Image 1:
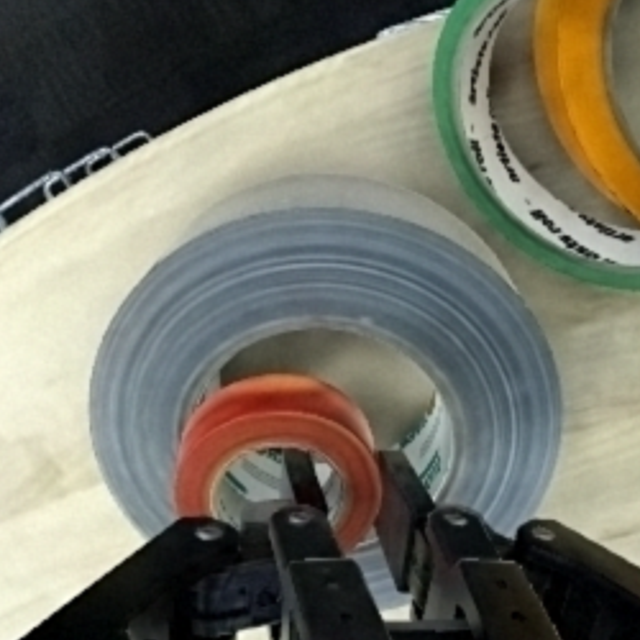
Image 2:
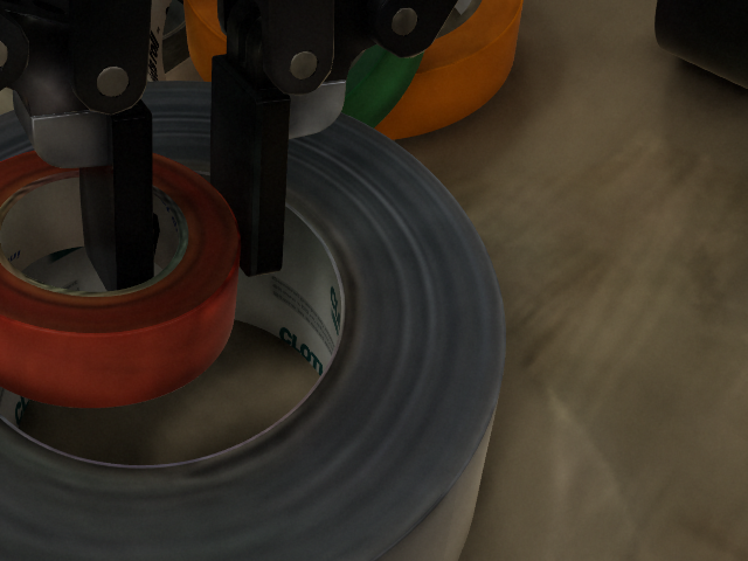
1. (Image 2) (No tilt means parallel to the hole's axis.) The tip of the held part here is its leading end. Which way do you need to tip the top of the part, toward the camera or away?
toward
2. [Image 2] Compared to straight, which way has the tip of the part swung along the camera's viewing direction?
Toward the camera
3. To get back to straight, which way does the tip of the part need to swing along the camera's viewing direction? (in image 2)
Away from the camera
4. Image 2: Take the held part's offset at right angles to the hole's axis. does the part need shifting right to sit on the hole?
yes
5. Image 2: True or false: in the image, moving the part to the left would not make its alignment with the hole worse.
False
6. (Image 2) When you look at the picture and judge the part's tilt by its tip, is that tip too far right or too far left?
The tip is too far left.
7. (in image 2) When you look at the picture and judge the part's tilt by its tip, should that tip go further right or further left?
The tip should go further right.
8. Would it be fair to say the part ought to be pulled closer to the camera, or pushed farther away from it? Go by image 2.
pushed
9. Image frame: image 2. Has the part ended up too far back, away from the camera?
No
